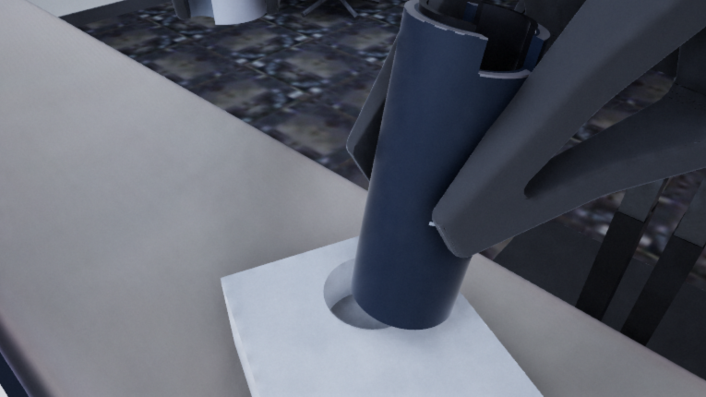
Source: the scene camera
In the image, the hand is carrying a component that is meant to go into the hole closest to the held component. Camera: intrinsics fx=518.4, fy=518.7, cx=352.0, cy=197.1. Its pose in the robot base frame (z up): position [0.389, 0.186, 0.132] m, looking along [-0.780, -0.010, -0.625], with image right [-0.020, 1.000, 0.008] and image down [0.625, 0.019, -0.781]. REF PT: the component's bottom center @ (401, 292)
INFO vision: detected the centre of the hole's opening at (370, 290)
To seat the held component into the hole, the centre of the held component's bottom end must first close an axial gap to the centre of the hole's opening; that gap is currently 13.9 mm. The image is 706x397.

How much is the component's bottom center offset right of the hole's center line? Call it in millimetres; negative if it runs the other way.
+7.4
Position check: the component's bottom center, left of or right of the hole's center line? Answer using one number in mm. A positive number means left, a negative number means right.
-7.4
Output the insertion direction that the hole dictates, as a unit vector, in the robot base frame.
[0.00, 0.00, -1.00]
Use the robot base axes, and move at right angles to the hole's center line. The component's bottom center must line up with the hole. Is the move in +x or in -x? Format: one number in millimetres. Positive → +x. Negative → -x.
-12.5
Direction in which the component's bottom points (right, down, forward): [-0.15, 0.83, 0.54]
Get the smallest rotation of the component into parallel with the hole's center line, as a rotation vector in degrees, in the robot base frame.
[8, 6, 0]
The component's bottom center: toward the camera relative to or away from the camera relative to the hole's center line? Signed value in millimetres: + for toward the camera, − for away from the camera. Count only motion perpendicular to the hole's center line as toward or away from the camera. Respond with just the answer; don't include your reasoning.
+11.9
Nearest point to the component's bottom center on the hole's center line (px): (372, 252)
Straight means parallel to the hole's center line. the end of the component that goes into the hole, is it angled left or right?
left
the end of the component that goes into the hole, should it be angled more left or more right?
right
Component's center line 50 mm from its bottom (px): (459, 80)
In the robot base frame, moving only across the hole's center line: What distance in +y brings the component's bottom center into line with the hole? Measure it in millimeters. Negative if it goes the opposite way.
-6.4
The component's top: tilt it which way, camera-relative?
Toward the camera.
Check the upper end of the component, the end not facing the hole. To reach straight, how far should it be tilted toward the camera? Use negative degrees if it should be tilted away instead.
6°
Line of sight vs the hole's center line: 41°
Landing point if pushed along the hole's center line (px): (397, 330)
